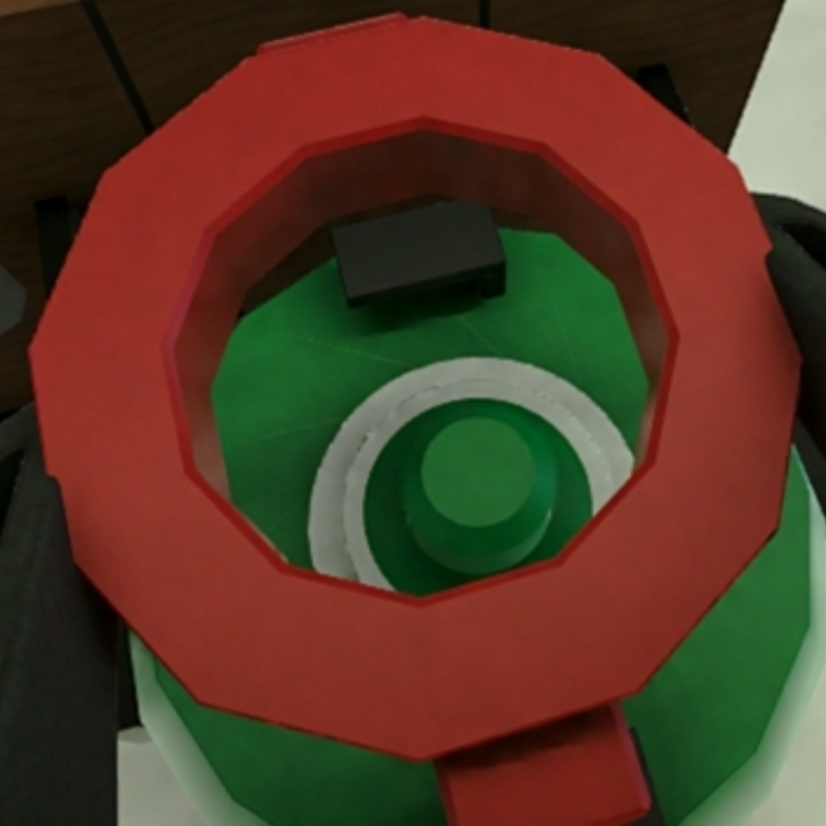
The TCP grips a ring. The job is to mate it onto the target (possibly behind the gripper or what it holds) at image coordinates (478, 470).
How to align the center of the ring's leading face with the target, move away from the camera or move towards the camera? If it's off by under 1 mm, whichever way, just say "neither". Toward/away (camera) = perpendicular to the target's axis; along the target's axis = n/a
away

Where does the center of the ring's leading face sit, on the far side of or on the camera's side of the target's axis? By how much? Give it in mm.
camera's side, 2 mm

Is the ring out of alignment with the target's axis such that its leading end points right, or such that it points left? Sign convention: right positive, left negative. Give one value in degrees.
1

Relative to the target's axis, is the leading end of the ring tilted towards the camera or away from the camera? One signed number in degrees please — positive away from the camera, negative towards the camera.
3

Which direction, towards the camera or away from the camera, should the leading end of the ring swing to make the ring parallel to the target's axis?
towards
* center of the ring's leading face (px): [431, 391]
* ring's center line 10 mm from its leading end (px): [424, 356]
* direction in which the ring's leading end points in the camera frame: [-0.02, 0.36, 0.93]
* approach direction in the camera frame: [-0.03, 0.41, 0.91]
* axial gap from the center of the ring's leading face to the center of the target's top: 35 mm
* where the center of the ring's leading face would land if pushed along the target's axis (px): [443, 490]
